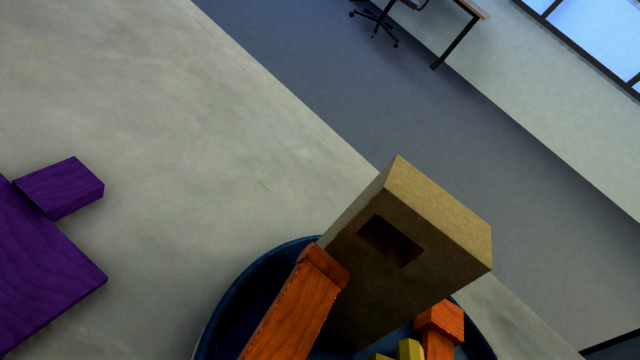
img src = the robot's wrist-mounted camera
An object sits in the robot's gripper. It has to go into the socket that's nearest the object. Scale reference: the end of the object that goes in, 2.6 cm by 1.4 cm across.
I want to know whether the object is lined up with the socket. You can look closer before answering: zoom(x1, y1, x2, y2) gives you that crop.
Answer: zoom(180, 90, 450, 360)
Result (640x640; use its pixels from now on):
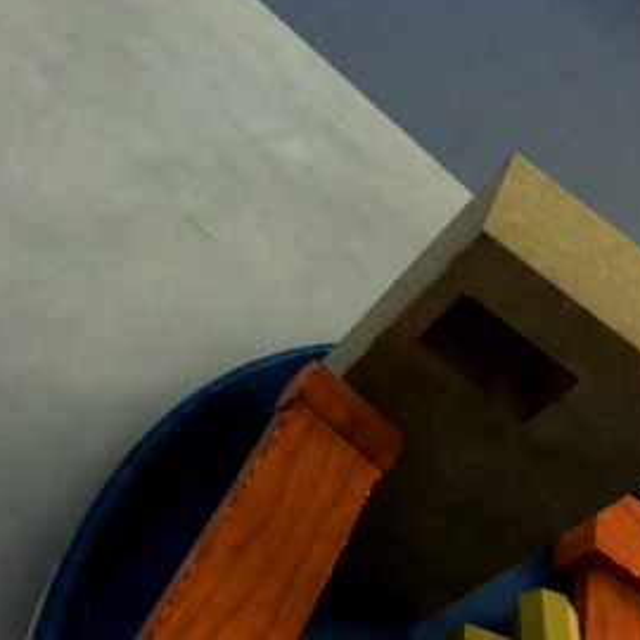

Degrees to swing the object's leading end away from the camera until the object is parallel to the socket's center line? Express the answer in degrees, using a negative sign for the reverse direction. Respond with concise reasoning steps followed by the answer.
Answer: If it were straight, the object would be seen about 46° from end-on
It's seen about 54° from end-on
Its rear end leans 54 - 46 = 8° further from the camera, so its leading end points nearer to the camera
Answer: +8

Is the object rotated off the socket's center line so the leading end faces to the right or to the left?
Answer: Right

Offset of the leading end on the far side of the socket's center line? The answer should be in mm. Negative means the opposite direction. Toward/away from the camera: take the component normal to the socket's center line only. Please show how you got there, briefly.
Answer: Leading end at (352, 399), socket at (495, 360)
Gap along the axis ≈ 11.8 mm
Pushed straight in, it lands at (369, 366)
Its miss has a component of 56.3 px further from the camera
Scale that way ≈ 3.27 px/mm
Offset = 56.3 / 3.27 = 17.2 mm
Answer: +17.2

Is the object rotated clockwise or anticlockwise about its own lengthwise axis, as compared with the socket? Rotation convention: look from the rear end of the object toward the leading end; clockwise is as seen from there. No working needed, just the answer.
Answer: Clockwise

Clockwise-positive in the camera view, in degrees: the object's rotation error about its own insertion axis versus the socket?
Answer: 6°
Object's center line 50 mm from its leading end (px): (244, 593)
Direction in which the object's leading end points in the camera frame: [0.42, -0.56, 0.72]
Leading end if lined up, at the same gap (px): (484, 395)
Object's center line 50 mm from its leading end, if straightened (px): (260, 581)
